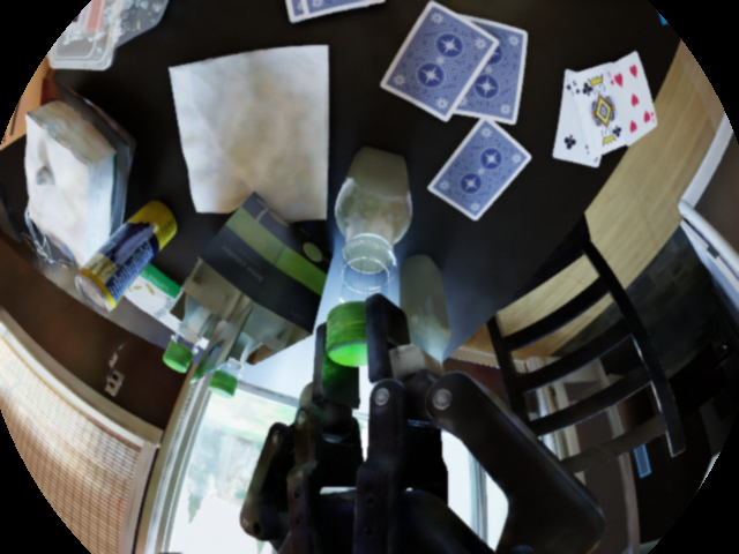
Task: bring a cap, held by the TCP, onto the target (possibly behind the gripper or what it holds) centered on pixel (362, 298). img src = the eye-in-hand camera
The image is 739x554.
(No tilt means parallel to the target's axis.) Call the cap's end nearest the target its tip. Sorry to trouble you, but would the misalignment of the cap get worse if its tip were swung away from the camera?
No
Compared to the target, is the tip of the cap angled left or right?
Left.
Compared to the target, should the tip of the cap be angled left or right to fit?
Right.
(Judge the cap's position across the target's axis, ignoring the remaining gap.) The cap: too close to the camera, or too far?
Too far
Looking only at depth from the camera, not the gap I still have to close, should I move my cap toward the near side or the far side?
Toward the near side.
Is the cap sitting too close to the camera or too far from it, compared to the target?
Too far
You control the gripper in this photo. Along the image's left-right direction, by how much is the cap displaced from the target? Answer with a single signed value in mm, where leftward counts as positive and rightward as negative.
+1.6 mm
